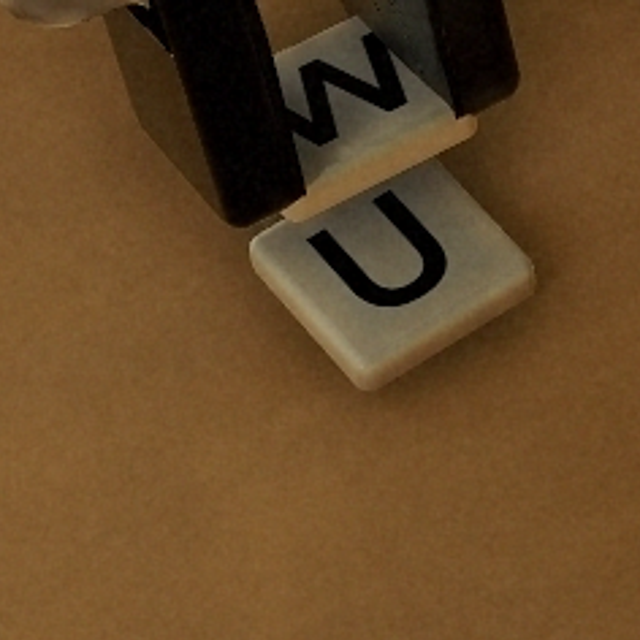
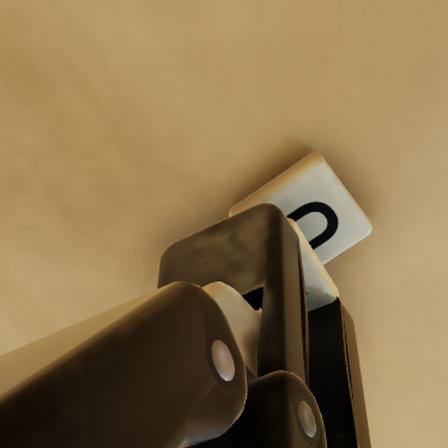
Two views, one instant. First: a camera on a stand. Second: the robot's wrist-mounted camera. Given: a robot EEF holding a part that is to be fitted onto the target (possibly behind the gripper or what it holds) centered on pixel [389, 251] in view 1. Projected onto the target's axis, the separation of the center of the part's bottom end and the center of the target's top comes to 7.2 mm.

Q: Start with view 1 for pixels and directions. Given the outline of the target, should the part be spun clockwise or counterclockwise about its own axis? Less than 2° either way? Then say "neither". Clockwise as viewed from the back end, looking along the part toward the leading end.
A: Counterclockwise
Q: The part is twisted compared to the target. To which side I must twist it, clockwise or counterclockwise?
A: Counterclockwise
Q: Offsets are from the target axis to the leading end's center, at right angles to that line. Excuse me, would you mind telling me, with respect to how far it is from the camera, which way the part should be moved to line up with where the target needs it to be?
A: Nearer the camera
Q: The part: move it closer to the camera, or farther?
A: Closer
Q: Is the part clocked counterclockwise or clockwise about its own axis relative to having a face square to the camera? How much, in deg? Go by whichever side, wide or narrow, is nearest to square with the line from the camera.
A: Counterclockwise, 16°
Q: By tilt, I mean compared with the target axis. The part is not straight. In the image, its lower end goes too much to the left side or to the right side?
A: right
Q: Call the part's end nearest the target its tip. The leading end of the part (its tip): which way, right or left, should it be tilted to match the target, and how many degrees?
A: Left, 6°
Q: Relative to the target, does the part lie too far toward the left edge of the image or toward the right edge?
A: It lies too far toward the left edge.
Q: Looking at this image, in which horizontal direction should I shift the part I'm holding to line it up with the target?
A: To the right.
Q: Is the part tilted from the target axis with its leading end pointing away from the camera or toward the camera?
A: Toward
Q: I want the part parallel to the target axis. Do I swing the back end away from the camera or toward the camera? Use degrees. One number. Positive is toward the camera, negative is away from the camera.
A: +13
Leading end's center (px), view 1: (342, 131)
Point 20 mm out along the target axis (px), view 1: (367, 104)
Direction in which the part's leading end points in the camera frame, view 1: [0.24, 0.72, 0.65]
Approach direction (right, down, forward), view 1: [0.12, 0.57, 0.81]
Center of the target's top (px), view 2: (303, 227)
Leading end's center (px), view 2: (265, 272)
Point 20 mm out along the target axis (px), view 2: (332, 295)
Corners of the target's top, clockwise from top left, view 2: (227, 221), (321, 157), (377, 233), (287, 291)
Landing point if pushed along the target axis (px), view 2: (258, 248)
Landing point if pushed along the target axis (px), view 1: (350, 182)
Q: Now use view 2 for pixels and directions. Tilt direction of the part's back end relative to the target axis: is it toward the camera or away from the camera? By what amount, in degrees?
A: Away, 3°
